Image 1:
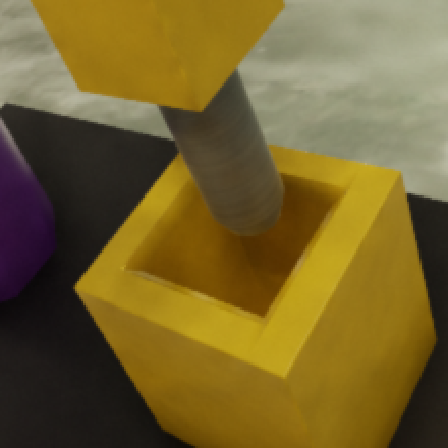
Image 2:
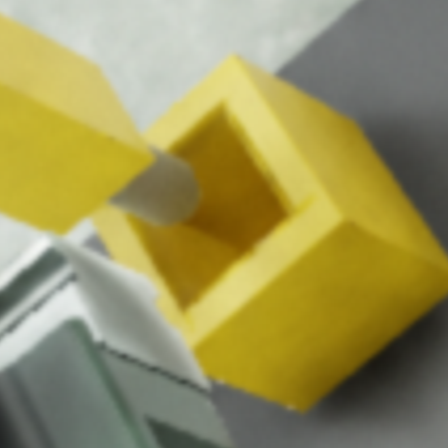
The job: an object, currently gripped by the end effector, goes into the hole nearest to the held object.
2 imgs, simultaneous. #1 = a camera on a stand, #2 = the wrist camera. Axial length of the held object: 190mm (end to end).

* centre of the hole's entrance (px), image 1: (232, 229)
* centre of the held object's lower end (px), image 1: (253, 216)
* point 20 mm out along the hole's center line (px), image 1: (173, 85)
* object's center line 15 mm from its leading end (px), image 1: (206, 109)
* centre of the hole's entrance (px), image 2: (203, 205)
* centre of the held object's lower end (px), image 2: (179, 197)
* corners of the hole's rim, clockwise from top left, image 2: (118, 197), (222, 104), (294, 214), (184, 308)
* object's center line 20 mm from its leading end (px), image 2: (89, 155)
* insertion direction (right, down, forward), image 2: [0.61, 0.32, 0.73]
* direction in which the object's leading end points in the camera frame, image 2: [0.58, 0.31, 0.75]
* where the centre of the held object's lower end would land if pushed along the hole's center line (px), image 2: (185, 200)
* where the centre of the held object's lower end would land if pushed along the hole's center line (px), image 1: (256, 224)
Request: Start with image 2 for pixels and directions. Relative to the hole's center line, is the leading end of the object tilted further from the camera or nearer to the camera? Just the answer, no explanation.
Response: further
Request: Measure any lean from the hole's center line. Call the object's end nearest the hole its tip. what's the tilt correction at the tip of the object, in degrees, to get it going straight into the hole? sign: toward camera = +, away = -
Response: +2.3°
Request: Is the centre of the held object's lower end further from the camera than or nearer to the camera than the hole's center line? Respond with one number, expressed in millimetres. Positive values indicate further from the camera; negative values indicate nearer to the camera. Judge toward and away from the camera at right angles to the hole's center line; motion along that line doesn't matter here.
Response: +3
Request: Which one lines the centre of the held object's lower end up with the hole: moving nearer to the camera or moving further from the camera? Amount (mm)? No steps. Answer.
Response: nearer, 3 mm
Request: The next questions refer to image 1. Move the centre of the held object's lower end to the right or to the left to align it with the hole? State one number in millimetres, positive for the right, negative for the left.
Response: -3
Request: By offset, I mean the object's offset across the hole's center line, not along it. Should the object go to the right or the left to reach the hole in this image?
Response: The left
